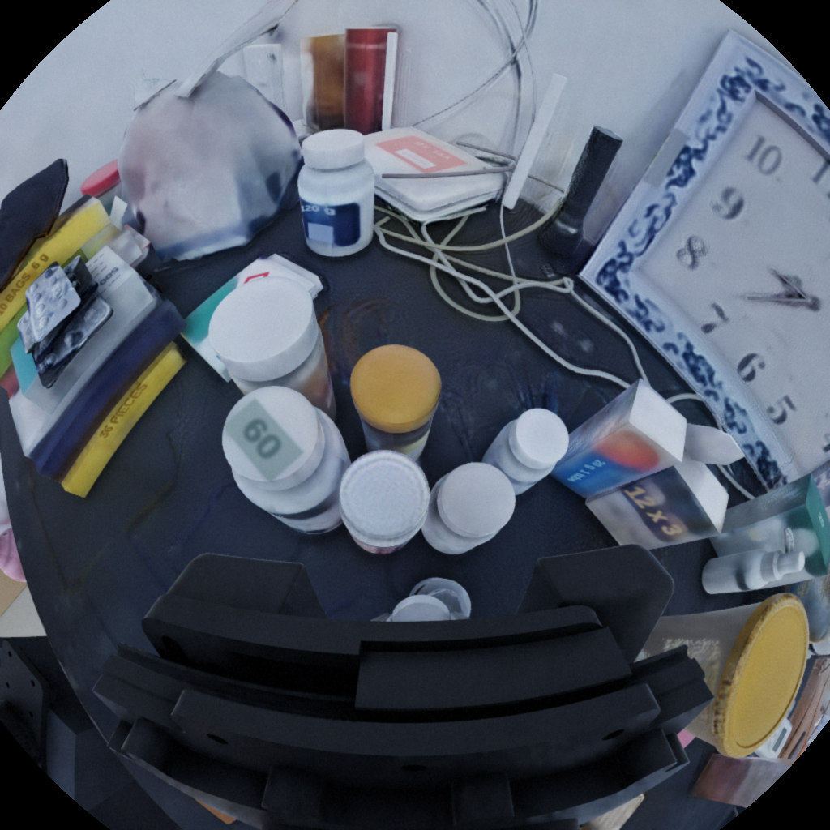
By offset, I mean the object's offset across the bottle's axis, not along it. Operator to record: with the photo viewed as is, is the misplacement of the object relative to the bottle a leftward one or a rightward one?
Leftward
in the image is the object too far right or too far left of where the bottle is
too far left
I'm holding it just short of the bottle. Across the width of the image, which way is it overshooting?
To the left.
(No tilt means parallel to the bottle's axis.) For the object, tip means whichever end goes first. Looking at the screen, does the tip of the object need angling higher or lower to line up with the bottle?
Lower
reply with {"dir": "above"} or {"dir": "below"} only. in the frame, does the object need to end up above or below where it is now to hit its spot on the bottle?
{"dir": "above"}
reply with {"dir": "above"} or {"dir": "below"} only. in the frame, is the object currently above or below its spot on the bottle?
{"dir": "below"}
